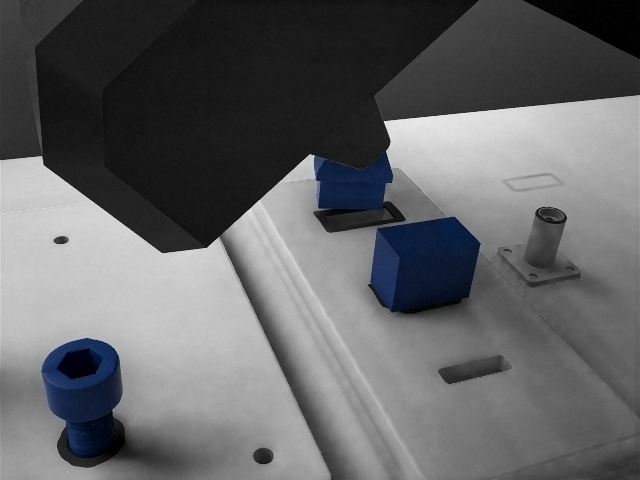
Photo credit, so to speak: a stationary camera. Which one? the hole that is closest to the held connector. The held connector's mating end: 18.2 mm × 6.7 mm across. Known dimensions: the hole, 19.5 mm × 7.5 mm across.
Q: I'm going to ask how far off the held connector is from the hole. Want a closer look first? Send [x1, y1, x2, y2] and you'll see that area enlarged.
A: [270, 120, 420, 270]
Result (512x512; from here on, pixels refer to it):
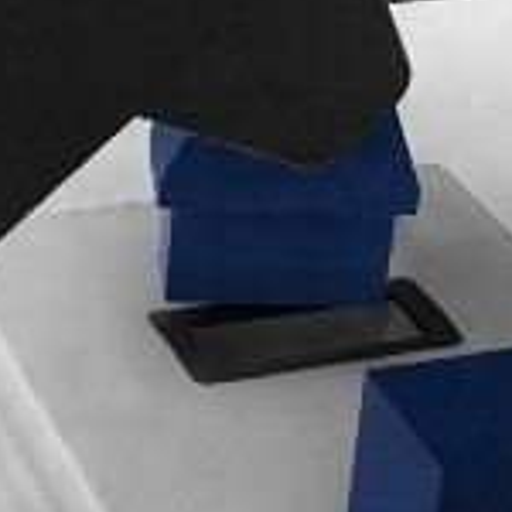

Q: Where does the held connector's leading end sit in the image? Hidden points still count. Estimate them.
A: x=269, y=284

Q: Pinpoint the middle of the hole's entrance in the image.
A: x=308, y=328

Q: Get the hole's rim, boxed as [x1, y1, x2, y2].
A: [182, 290, 432, 368]

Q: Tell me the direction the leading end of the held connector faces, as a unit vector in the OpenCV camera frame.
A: [-0.08, 0.84, 0.54]

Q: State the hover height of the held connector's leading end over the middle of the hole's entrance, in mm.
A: 2.7 mm

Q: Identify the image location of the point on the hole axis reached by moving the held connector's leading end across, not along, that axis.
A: x=311, y=300

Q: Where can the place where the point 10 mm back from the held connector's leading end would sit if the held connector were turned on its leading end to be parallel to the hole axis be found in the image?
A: x=280, y=178

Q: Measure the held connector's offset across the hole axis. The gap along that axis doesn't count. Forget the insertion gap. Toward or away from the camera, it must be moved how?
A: Toward the camera

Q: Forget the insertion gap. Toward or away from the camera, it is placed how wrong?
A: Too far away from the camera

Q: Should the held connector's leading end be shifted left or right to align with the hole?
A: right

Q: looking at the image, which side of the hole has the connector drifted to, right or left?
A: left

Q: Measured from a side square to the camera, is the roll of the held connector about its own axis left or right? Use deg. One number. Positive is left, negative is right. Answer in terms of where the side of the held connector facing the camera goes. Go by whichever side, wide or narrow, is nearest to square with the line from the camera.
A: -10

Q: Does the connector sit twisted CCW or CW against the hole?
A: It sits twisted 16° CW.

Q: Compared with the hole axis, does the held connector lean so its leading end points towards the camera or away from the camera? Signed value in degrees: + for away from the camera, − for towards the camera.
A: -1
